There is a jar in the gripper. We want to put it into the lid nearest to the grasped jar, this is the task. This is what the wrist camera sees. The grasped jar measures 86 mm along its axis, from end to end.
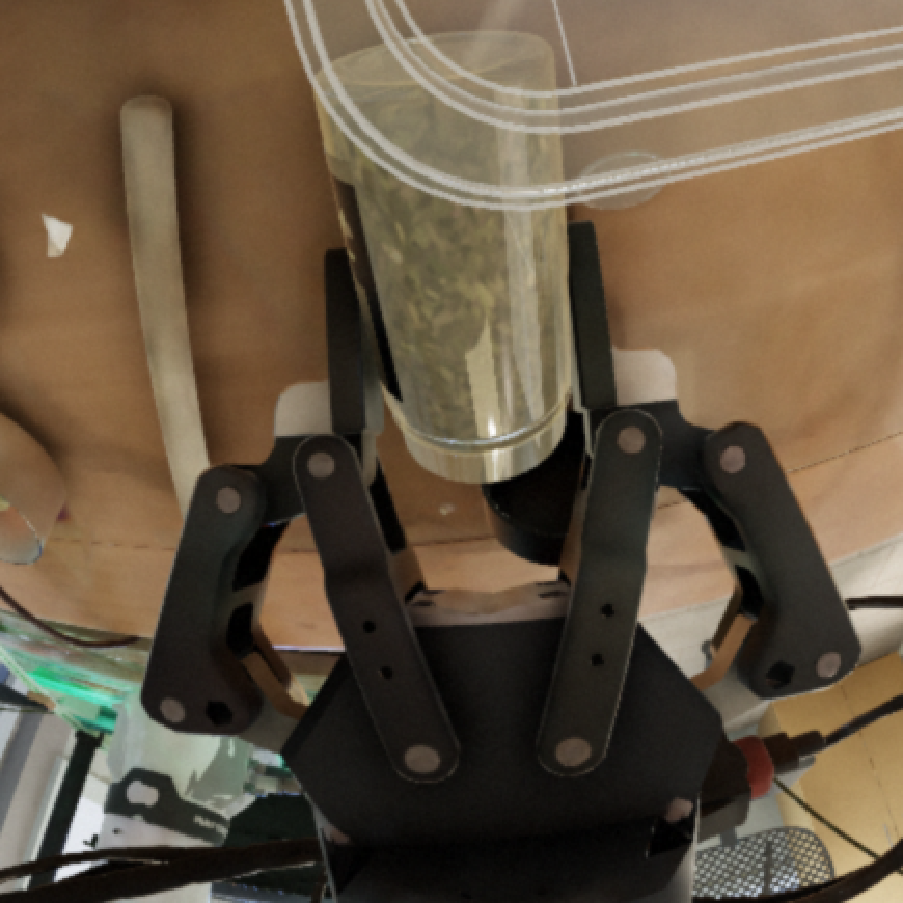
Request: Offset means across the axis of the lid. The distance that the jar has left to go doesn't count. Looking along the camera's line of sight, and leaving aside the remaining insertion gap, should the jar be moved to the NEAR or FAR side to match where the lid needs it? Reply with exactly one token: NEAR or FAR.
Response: NEAR

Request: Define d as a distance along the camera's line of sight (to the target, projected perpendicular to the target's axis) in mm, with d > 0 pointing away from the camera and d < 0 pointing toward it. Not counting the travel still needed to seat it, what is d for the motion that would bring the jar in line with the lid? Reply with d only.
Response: -2.7

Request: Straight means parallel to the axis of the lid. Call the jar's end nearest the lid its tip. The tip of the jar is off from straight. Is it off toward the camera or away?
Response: away

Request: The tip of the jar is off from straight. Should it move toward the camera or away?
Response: toward
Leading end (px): (484, 421)
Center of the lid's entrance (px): (571, 467)
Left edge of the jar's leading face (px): (404, 426)
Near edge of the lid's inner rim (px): (580, 533)
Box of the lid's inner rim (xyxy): [485, 412, 656, 533]
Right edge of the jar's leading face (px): (564, 413)
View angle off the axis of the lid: 44°
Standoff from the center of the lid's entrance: 16.1 mm
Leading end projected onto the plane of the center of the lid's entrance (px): (490, 467)
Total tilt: 4°
